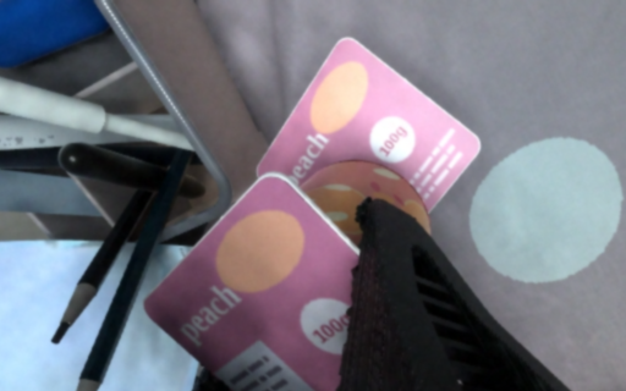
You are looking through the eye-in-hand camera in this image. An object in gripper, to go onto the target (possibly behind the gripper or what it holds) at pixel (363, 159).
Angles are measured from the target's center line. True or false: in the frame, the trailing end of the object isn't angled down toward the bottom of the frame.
False
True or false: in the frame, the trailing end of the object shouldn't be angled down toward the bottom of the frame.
True
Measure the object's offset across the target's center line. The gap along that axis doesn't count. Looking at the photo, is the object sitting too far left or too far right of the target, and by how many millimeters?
Too far right, 1.9 mm
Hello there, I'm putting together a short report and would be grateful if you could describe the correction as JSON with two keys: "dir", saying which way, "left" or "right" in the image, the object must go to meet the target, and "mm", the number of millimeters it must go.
{"dir": "left", "mm": 1.9}
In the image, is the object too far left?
No
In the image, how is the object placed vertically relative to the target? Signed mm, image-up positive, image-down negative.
-20.6 mm
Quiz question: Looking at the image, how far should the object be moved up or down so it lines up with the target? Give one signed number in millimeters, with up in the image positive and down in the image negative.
+20.6 mm
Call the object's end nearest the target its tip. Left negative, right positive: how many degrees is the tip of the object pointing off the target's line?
8°
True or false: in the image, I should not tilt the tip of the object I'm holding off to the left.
False
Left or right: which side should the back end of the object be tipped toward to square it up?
Right
